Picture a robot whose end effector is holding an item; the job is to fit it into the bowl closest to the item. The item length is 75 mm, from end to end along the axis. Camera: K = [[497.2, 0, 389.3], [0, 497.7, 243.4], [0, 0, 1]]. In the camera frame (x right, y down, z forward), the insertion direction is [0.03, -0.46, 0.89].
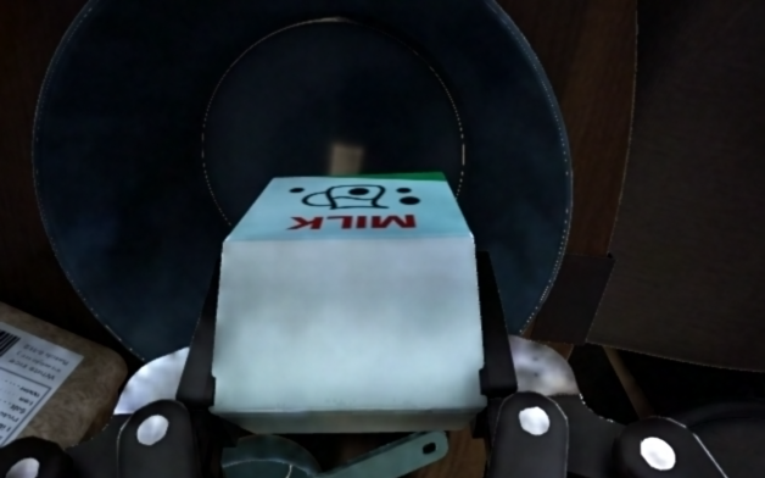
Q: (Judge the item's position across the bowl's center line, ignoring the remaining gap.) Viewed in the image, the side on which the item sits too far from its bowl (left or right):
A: Right

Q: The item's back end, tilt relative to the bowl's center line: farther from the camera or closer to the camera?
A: Closer

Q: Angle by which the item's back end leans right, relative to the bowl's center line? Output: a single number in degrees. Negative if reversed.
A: +1
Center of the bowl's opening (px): [304, 228]
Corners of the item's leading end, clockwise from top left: [271, 176], [442, 170], [441, 314], [289, 319]
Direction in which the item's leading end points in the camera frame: [-0.01, -0.38, 0.92]
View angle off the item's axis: 23°
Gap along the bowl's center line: 5.3 mm
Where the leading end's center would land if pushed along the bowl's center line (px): [362, 242]
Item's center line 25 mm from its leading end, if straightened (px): [354, 292]
